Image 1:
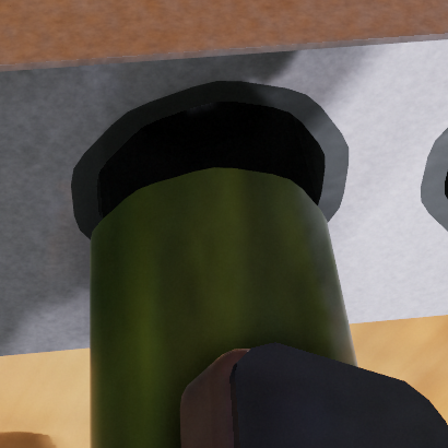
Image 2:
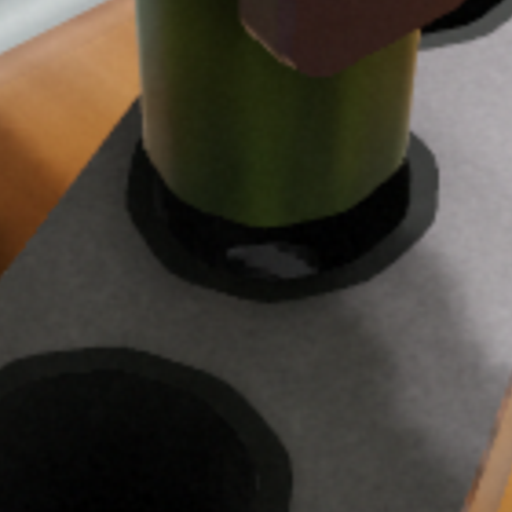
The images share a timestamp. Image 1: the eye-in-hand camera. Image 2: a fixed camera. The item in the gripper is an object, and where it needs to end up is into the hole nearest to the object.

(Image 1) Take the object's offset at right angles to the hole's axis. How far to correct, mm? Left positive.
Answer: -2 mm
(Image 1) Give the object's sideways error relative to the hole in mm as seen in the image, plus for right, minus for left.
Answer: -2 mm
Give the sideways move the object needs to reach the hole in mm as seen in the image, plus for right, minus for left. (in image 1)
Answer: +2 mm
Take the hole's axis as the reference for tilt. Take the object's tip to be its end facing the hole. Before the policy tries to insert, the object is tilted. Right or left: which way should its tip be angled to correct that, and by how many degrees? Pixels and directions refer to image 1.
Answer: Left, 3.0 degrees
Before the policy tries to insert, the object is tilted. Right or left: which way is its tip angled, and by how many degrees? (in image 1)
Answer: Right, 3.0 degrees
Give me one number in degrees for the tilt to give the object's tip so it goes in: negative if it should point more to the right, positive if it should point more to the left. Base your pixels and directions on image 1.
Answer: +3.0°
